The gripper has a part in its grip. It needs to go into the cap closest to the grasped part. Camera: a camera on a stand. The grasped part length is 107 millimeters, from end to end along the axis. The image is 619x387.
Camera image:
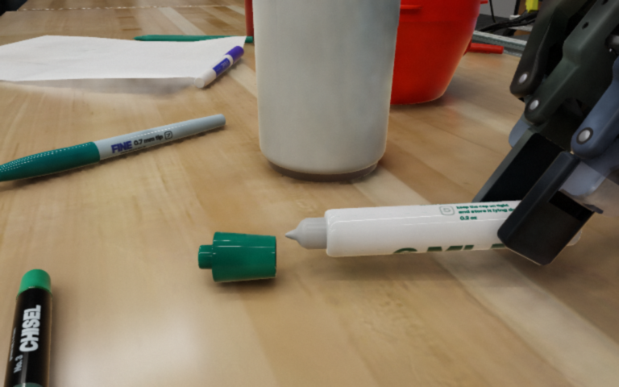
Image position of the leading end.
(285, 235)
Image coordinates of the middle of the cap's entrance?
(275, 256)
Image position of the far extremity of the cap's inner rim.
(276, 256)
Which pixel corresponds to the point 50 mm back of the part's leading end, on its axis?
(419, 228)
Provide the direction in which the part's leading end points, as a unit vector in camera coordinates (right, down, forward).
[-1.00, 0.05, -0.03]
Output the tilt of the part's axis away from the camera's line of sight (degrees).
89 degrees
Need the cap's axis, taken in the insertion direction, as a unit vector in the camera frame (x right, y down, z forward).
[-1.00, 0.00, -0.04]
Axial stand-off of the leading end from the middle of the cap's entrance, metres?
0.0034 m
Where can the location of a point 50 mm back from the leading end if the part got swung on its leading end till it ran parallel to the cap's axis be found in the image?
(419, 234)
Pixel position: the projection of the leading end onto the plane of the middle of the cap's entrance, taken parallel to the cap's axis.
(275, 235)
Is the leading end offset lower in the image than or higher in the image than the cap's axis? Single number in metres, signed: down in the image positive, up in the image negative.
-0.0078
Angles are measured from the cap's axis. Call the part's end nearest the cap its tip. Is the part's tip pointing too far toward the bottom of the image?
Yes
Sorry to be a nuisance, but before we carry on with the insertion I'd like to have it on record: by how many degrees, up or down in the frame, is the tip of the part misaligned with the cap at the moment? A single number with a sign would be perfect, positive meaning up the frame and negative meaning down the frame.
-2°
